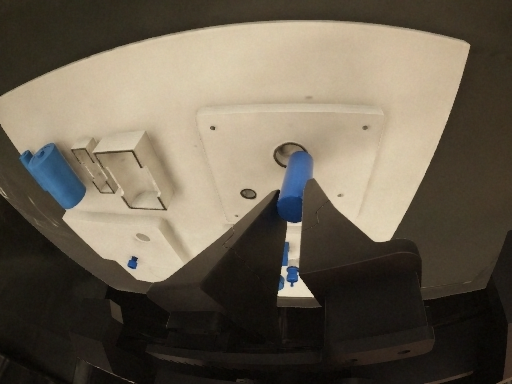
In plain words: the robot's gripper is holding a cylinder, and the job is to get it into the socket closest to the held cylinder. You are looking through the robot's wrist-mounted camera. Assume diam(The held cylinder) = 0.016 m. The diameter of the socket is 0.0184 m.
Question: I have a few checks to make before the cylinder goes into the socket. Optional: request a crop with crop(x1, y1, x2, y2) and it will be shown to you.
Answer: crop(230, 100, 360, 230)
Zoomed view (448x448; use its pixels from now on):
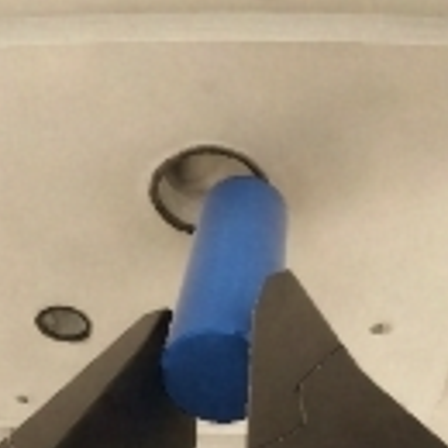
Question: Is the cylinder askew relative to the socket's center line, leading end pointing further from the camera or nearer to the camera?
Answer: further
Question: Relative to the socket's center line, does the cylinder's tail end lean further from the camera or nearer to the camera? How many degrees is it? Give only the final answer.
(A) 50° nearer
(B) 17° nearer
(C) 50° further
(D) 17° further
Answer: B
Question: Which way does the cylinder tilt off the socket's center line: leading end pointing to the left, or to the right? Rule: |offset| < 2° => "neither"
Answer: right
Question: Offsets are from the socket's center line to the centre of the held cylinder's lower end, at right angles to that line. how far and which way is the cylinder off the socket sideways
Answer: 6.3 mm right
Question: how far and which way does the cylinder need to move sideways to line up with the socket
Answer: 6.3 mm left
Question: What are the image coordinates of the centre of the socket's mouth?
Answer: [209, 192]
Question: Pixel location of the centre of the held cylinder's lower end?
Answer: [244, 215]
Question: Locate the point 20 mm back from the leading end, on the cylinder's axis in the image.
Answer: [236, 270]
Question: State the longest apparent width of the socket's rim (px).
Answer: 101
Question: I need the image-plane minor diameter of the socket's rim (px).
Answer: 75
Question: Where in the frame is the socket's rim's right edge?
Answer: [260, 193]
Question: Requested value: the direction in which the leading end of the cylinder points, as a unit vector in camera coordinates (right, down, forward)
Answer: [0.21, -0.53, 0.82]
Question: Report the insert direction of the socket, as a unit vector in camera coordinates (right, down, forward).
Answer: [0.11, -0.76, 0.64]
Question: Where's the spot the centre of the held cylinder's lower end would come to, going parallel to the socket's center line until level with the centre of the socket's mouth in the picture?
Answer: [243, 194]
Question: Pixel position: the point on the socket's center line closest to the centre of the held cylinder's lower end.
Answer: [209, 213]
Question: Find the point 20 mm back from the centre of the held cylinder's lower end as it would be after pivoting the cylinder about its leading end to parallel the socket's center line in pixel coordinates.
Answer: [245, 298]
